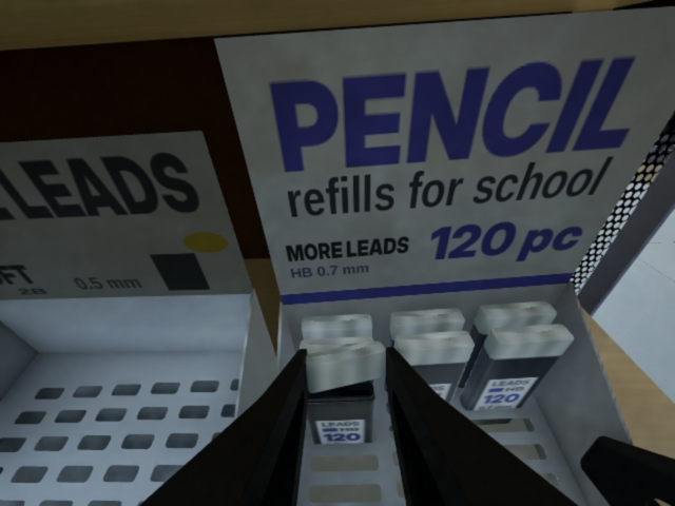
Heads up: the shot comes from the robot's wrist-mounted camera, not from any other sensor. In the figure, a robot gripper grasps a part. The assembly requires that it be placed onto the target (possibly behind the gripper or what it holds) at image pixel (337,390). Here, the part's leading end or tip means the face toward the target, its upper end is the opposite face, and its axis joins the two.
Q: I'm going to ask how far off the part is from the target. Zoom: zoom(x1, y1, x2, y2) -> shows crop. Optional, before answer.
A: zoom(250, 290, 430, 470)
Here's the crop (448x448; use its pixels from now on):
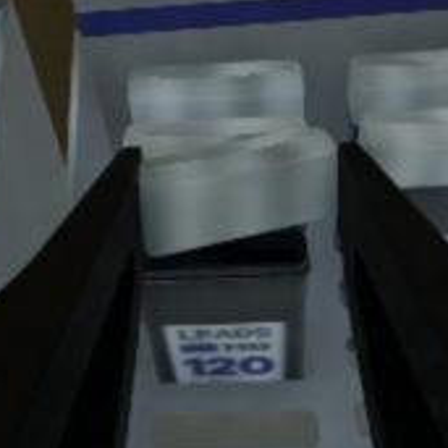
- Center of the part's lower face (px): [241, 220]
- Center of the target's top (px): [217, 249]
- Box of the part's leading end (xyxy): [139, 185, 343, 261]
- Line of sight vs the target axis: 27°
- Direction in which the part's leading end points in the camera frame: [0.04, 0.97, 0.22]
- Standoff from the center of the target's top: 12.2 mm
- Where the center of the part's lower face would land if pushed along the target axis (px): [243, 257]
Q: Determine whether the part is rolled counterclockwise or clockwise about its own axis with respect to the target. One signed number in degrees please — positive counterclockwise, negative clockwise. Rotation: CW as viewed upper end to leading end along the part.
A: 16
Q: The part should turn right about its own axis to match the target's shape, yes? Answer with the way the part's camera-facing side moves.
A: No
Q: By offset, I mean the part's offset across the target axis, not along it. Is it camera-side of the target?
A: Yes.
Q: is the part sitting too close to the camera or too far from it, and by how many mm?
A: too close to the camera, 1.8 mm
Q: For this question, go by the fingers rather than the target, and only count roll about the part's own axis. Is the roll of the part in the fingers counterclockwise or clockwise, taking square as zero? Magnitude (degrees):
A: Counterclockwise, 16°
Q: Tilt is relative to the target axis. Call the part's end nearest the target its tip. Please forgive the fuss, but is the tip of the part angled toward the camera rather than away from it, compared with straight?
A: Yes
